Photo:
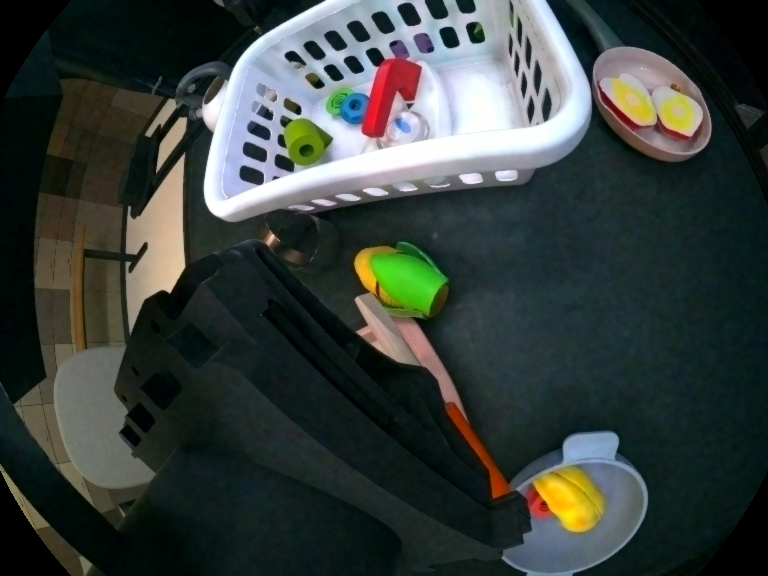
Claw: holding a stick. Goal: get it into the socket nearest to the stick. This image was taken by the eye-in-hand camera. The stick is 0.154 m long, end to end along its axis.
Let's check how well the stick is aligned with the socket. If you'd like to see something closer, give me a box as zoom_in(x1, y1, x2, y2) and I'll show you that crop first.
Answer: zoom_in(180, 100, 480, 400)
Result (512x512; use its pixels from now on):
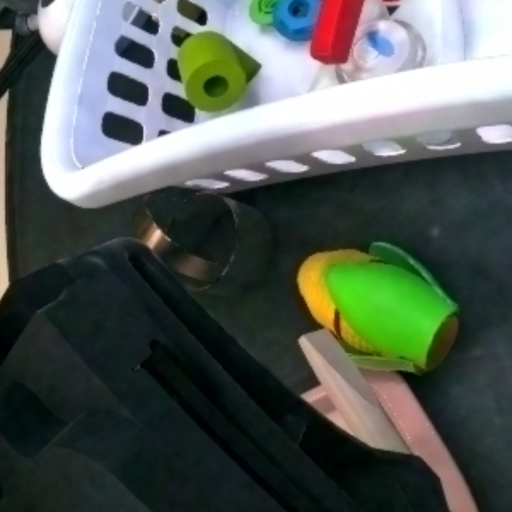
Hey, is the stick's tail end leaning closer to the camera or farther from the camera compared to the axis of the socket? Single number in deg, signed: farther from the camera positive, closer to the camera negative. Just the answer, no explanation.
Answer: 18.1
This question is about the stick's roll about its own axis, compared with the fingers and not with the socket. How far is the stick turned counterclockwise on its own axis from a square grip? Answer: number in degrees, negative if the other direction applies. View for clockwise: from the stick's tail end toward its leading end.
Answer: 13.3
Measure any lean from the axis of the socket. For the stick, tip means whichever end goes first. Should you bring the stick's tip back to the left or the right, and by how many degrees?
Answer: The right, 10.1°
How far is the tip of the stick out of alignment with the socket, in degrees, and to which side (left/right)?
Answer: 10.1 degrees, left
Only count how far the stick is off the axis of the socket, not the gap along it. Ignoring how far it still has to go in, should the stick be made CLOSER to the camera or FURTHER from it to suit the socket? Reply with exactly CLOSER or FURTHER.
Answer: CLOSER
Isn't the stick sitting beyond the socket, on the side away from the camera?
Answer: Yes
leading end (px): [312, 333]
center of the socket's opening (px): [216, 86]
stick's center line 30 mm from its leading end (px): [363, 413]
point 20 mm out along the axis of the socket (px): [222, 105]
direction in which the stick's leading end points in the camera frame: [-0.54, -0.83, 0.18]
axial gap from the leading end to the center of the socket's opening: 156.5 mm
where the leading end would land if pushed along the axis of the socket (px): [217, 89]
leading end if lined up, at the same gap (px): [310, 330]
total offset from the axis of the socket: 2.0 mm
